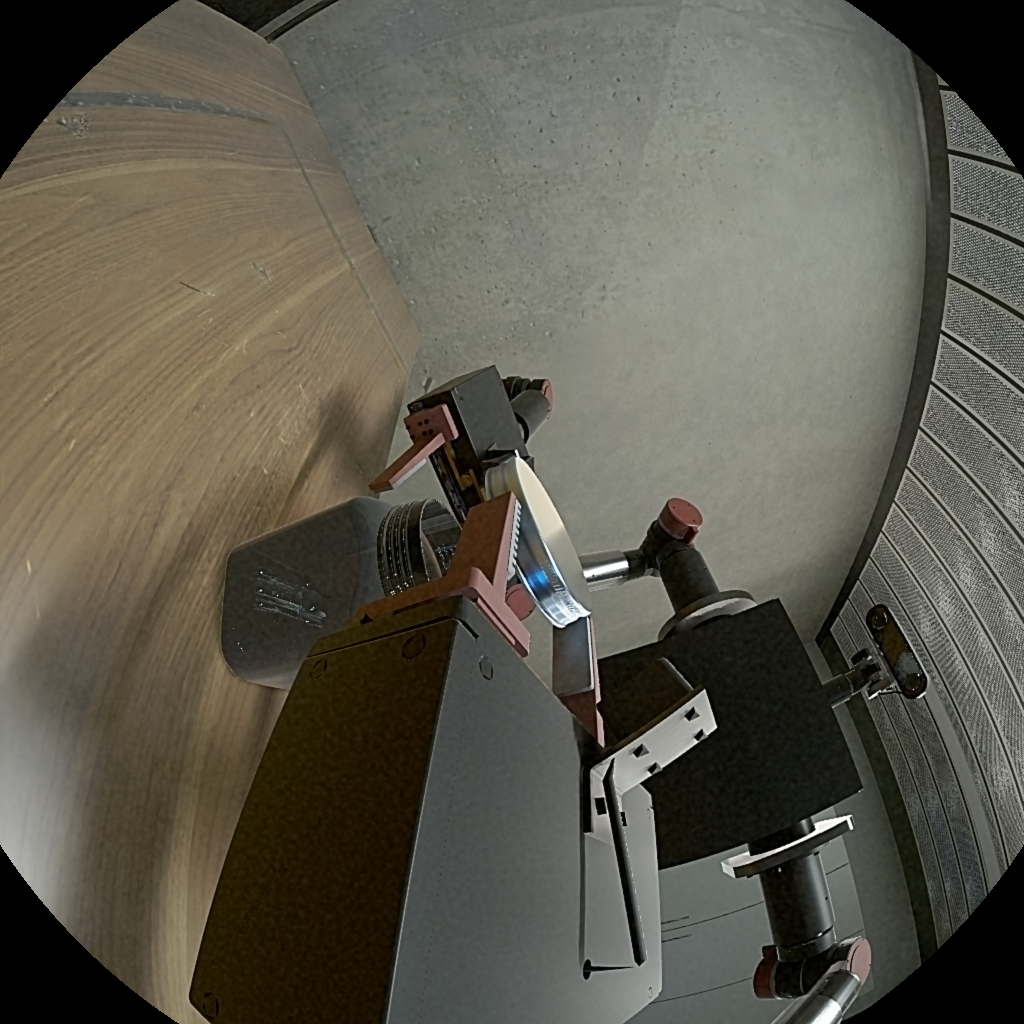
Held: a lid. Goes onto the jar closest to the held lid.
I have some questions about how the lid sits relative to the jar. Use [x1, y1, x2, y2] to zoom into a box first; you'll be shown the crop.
[380, 430, 660, 710]
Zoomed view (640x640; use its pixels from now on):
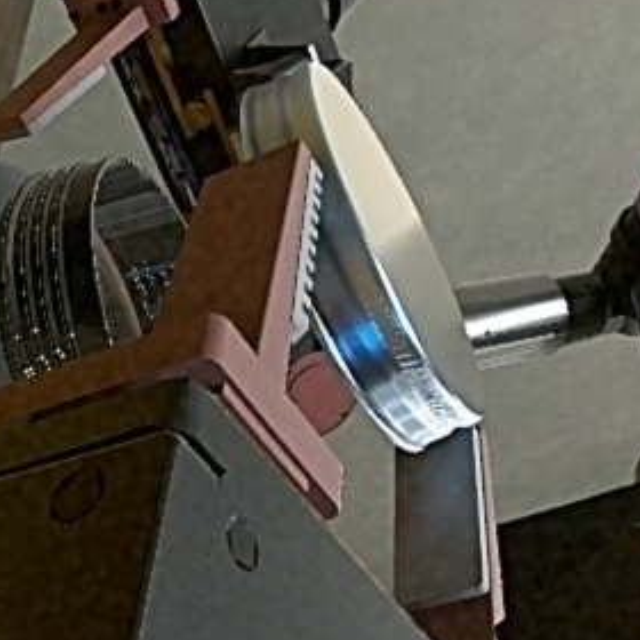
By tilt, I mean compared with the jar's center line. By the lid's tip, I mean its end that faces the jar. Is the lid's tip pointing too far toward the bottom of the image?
Yes
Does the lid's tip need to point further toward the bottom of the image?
No
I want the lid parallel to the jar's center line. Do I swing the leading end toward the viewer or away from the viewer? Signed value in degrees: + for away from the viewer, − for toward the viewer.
-4
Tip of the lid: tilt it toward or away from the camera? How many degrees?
Toward, 4°
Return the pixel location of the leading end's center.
(337, 270)
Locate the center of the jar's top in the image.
(173, 319)
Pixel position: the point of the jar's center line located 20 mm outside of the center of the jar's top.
(258, 293)
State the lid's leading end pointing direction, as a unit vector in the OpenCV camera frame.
[-0.88, 0.43, 0.21]
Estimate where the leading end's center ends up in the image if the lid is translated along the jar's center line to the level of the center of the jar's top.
(173, 319)
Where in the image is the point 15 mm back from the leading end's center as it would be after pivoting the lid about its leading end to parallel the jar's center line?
(406, 249)
